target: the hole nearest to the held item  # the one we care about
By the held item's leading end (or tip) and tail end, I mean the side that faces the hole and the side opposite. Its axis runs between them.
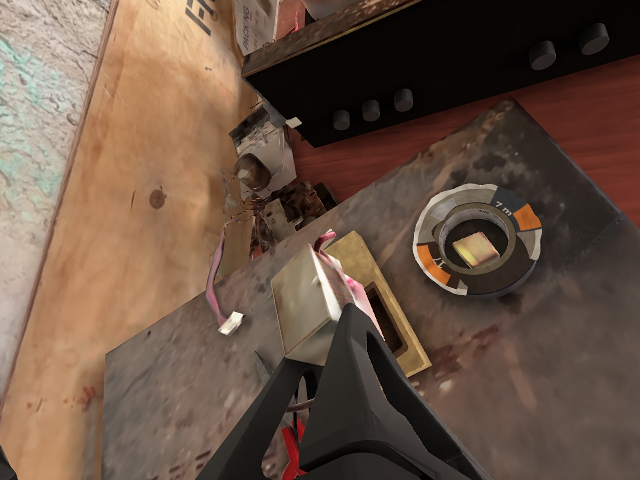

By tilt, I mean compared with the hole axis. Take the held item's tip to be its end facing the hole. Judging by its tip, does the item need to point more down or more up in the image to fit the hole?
up
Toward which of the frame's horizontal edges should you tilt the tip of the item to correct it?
Toward the top edge
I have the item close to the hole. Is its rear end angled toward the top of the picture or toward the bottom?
Top
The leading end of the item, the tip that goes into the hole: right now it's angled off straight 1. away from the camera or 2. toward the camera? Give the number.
2
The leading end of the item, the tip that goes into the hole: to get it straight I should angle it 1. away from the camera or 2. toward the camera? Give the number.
1
